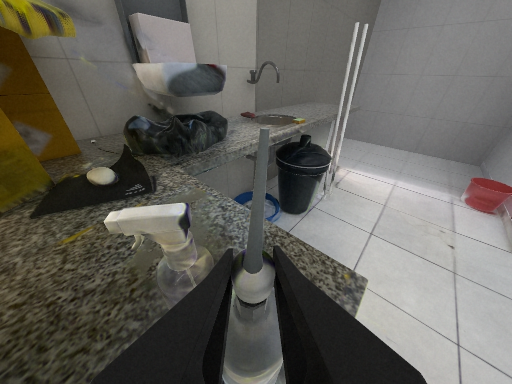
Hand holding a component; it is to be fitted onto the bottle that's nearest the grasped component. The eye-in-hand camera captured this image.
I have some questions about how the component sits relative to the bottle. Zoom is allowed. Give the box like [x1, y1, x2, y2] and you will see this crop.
[160, 150, 360, 350]
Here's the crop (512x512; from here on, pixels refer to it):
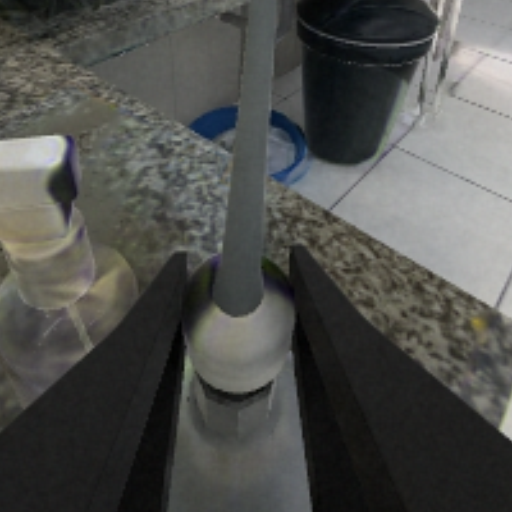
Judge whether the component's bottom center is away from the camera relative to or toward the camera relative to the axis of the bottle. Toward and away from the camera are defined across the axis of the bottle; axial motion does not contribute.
Away
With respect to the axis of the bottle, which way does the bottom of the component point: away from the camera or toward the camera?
Away
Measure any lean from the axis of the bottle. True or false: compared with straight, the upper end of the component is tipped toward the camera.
True
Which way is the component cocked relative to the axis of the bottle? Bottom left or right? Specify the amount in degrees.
1 degree right
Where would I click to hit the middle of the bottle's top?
[236, 364]
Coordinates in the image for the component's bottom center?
[238, 334]
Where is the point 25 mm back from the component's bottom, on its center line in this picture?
[238, 287]
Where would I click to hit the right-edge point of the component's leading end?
[290, 335]
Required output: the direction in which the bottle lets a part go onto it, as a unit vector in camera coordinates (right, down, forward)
[-0.03, 0.83, 0.55]
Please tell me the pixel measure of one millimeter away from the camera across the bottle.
4.3
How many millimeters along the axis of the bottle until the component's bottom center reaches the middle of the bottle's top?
4.0 mm
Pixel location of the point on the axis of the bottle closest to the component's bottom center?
[236, 355]
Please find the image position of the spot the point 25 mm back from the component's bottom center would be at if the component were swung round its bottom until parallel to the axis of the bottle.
[240, 268]
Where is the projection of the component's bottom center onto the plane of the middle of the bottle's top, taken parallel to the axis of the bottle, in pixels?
[238, 343]
